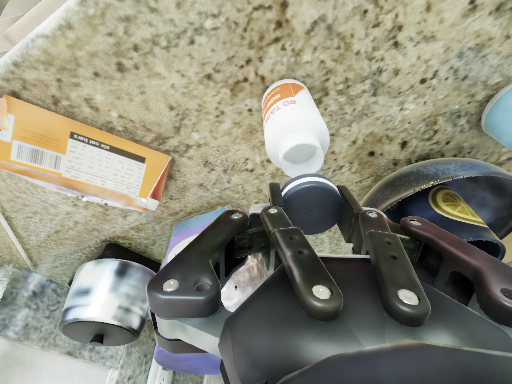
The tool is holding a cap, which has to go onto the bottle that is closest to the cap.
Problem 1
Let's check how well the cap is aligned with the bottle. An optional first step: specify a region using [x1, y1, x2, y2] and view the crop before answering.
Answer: [250, 100, 380, 230]
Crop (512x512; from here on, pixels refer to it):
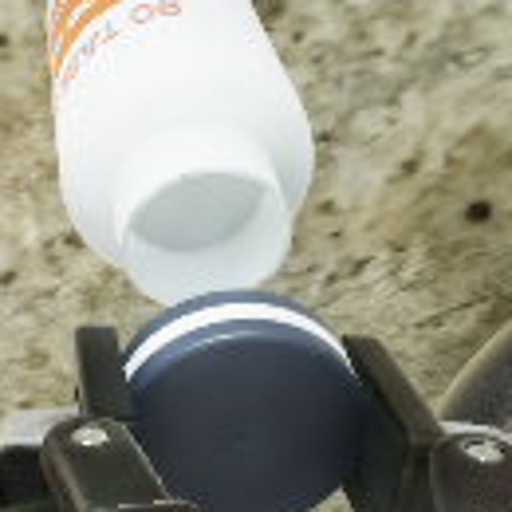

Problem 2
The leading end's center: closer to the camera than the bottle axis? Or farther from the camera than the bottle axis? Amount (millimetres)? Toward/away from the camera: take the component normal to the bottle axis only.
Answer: Farther, 10 mm

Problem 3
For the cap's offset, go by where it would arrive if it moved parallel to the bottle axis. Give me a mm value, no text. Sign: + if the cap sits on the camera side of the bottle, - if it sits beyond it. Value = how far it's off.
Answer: -10

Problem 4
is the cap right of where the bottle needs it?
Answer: no

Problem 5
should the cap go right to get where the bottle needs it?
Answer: yes

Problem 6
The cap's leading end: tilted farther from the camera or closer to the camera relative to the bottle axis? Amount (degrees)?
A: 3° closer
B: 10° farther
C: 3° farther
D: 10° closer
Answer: B

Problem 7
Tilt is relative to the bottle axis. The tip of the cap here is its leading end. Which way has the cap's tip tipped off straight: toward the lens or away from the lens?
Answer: Away from the lens, by 10°.
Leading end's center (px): [228, 390]
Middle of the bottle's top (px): [205, 242]
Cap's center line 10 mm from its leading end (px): [237, 425]
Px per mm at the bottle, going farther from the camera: 4.4
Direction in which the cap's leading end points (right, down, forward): [0.03, -0.54, 0.84]
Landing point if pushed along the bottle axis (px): [201, 287]
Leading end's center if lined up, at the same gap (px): [234, 343]
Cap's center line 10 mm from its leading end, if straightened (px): [239, 432]
